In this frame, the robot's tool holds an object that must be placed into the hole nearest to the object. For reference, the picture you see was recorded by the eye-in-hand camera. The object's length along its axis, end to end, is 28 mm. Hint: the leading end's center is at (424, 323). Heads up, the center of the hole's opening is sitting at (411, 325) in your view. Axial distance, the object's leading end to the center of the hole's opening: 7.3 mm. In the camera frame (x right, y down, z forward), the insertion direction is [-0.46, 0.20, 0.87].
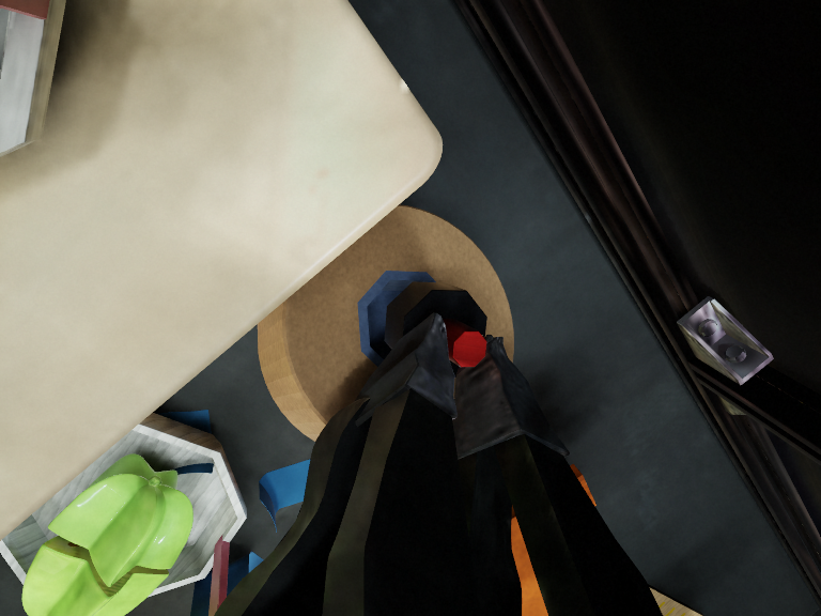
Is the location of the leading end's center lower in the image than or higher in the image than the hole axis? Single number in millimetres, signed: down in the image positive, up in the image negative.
0.7

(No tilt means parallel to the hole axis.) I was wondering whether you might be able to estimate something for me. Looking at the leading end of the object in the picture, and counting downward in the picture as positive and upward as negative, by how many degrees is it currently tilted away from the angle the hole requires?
-19°

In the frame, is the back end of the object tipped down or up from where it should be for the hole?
down

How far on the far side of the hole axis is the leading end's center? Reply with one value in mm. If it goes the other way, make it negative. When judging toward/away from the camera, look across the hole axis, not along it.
0.2

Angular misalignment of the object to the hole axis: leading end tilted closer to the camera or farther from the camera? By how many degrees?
farther, 13°

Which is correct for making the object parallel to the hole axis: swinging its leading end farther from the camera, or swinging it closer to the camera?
closer
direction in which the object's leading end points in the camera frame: [-0.36, -0.19, 0.92]
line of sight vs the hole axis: 29°
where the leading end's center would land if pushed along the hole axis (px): (413, 327)
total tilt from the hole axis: 23°
